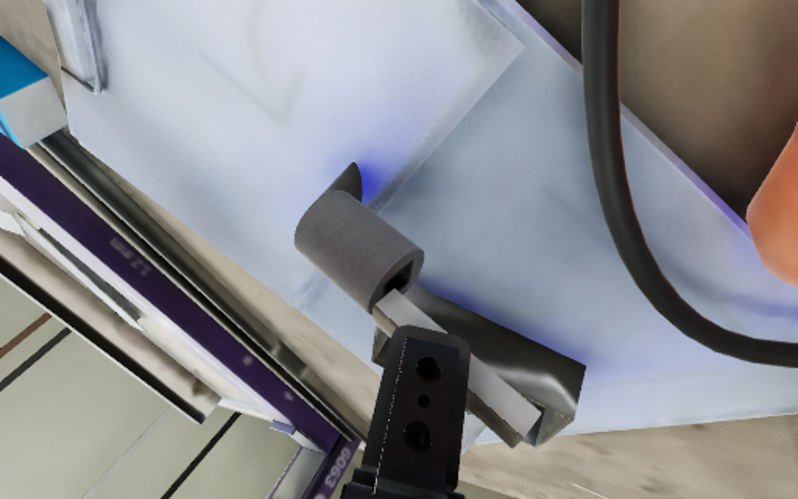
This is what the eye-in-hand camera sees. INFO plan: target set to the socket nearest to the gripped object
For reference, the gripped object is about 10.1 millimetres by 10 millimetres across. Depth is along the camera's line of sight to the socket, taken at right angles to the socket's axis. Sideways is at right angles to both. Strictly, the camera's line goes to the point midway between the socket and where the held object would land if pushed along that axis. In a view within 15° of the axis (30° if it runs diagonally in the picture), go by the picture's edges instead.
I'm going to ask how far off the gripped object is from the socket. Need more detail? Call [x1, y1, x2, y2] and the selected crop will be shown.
[310, 230, 470, 390]
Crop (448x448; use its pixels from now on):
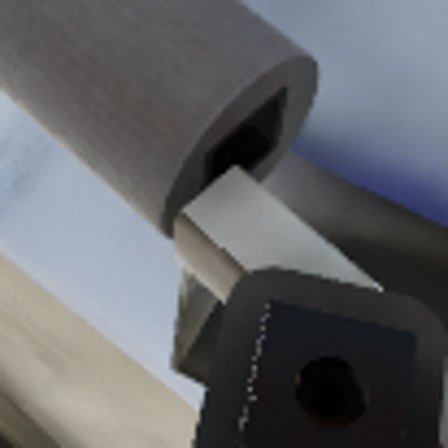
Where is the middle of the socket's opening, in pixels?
(243, 150)
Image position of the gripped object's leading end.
(205, 211)
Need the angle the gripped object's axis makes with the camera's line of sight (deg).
70.7
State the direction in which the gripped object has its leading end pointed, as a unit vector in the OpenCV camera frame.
[-0.72, -0.58, 0.38]
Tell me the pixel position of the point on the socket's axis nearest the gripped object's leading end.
(256, 160)
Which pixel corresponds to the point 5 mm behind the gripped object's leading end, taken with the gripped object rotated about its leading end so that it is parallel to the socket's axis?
(237, 239)
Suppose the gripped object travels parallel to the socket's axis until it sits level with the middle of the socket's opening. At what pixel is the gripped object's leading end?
(192, 200)
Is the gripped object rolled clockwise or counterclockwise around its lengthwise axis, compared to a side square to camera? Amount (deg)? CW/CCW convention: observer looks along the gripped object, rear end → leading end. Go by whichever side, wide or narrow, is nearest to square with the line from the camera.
23.5 deg clockwise
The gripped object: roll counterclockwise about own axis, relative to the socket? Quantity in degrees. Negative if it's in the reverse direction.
0.3
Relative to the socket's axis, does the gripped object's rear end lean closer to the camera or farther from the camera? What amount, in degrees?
0.4 deg closer
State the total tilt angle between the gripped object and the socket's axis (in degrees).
0.7
